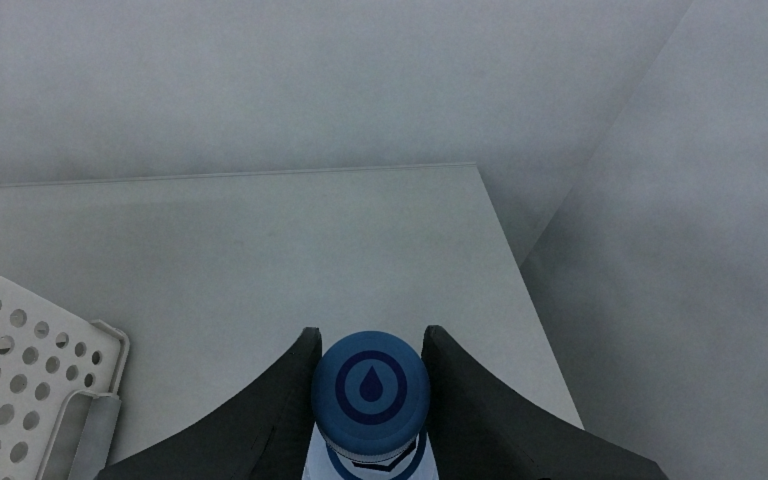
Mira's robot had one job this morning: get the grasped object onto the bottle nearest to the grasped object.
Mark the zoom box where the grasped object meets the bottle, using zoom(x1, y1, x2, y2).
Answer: zoom(220, 250, 450, 480)
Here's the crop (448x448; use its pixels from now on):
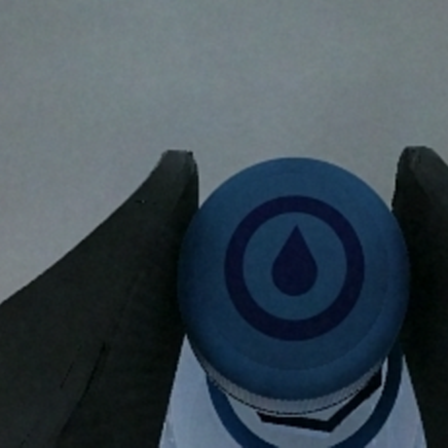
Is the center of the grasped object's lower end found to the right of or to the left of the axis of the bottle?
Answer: Left
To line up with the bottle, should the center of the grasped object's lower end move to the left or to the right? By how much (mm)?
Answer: 2.5 mm right
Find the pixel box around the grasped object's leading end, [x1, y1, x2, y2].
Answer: [183, 185, 400, 417]
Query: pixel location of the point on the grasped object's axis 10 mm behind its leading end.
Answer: (294, 271)
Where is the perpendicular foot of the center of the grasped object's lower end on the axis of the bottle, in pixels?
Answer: (309, 321)
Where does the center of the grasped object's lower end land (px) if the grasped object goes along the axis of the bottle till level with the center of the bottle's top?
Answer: (291, 307)
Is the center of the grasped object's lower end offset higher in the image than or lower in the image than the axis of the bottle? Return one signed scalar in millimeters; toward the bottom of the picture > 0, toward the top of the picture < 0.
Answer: -4.0
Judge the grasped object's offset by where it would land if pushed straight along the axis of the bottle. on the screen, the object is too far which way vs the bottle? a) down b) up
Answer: b
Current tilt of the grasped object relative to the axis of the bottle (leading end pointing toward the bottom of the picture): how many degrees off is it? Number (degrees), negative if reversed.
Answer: 1
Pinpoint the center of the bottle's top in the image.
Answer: (306, 336)
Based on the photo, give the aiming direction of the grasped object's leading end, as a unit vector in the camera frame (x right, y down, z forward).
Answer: [-0.05, 0.61, 0.79]
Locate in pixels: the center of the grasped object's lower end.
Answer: (292, 290)
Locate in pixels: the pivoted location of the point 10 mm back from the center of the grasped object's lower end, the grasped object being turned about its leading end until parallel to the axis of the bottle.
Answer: (294, 272)
